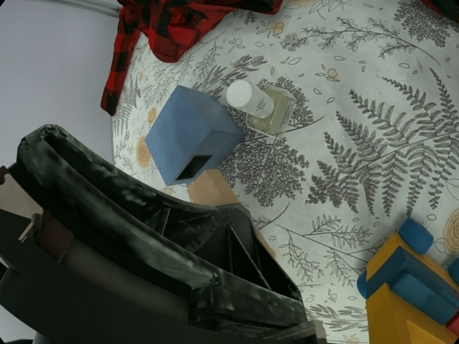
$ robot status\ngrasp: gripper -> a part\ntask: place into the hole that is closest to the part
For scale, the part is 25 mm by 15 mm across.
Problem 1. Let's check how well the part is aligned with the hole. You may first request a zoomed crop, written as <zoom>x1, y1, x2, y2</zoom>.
<zoom>140, 120, 250, 230</zoom>
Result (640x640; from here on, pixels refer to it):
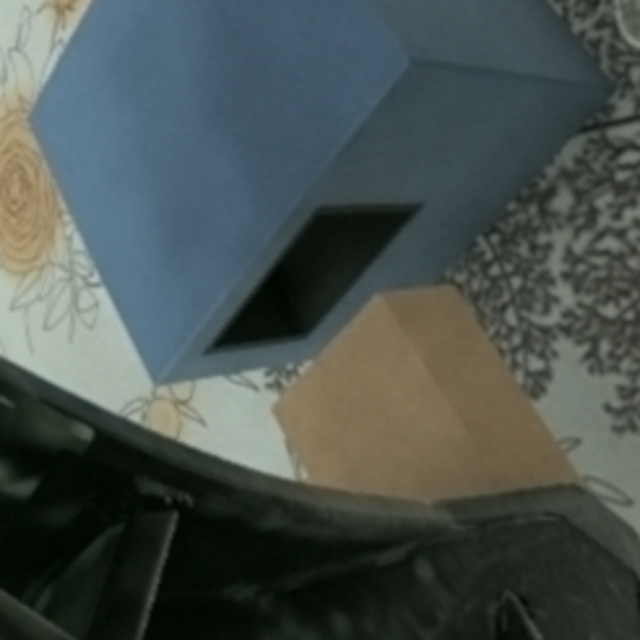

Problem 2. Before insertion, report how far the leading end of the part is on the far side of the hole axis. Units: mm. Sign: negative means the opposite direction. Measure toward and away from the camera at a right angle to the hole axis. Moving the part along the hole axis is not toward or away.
-12

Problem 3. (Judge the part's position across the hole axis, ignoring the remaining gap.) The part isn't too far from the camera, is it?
No, it isn't.
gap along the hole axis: 17 mm
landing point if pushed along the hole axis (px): (298, 243)
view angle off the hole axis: 66°
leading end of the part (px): (360, 346)
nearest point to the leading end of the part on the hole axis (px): (369, 375)

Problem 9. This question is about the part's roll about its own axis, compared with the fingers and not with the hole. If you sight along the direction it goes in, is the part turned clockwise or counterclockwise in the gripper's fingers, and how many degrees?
Counterclockwise, 10 degrees
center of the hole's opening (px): (311, 280)
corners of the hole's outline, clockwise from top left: (317, 213), (415, 210), (307, 334), (211, 348)
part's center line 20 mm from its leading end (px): (440, 478)
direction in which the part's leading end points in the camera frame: [-0.53, -0.80, 0.29]
